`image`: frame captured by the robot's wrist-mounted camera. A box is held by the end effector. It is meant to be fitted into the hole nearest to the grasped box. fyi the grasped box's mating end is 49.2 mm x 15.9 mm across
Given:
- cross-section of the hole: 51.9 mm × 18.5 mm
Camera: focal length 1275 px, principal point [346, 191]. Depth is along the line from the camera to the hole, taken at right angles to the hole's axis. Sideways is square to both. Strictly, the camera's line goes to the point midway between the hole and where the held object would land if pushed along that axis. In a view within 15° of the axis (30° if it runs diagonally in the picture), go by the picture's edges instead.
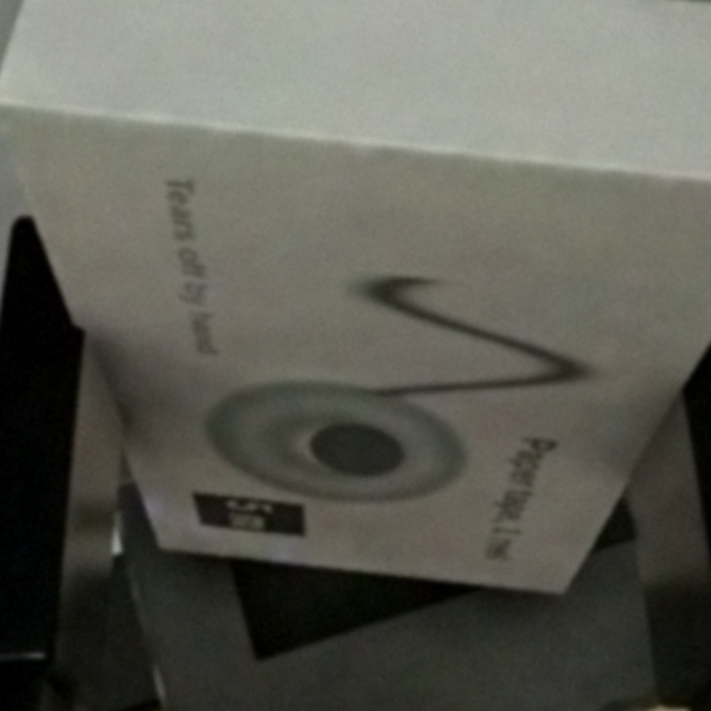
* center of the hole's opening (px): [430, 527]
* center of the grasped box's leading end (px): [367, 508]
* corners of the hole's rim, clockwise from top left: [215, 516], [583, 407], [641, 537], [256, 662]
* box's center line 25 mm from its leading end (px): [374, 435]
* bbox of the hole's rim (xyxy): [215, 407, 641, 662]
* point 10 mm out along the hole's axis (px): [441, 502]
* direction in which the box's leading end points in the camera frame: [-0.02, 0.52, 0.85]
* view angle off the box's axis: 18°
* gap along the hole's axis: 6.1 mm
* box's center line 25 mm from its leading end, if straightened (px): [390, 436]
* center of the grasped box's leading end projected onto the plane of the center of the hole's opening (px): [362, 523]
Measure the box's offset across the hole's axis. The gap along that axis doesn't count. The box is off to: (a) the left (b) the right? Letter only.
a
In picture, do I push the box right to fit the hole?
Yes
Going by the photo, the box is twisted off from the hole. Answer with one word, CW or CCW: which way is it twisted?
CW
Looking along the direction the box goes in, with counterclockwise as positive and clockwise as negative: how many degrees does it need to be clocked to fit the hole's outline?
24°
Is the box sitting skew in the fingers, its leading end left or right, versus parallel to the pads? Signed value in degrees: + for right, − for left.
-1
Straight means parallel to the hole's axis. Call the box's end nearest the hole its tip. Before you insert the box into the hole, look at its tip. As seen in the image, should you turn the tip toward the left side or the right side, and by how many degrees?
The left side, 4 degrees
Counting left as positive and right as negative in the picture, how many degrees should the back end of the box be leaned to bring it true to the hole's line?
-4°
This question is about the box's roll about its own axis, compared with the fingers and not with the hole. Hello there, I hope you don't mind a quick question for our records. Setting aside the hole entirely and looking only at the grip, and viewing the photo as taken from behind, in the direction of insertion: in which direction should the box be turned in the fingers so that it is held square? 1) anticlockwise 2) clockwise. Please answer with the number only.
1
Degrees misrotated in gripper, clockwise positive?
+7°
